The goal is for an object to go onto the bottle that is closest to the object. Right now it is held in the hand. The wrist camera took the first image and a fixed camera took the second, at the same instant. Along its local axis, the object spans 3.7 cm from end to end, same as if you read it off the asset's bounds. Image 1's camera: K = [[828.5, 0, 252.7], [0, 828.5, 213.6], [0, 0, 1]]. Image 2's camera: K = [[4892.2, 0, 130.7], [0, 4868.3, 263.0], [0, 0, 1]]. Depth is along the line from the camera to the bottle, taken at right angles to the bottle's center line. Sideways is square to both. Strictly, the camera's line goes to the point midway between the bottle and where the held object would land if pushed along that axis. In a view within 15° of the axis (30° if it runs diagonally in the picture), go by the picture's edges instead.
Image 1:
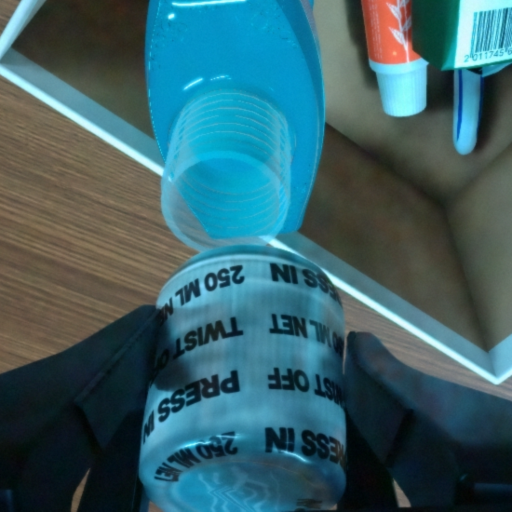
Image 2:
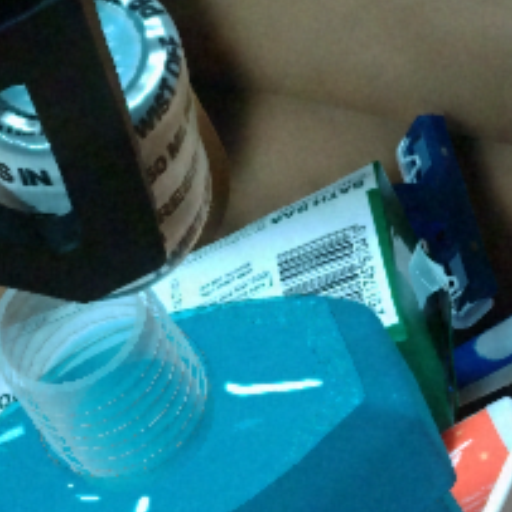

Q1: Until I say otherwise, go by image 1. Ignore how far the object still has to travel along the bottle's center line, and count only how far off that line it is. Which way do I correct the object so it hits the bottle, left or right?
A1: left
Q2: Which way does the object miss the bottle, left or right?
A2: right
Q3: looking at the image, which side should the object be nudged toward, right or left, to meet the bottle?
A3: left
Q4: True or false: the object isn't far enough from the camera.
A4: False
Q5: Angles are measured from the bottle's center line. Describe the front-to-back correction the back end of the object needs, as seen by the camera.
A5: Leaning toward the camera
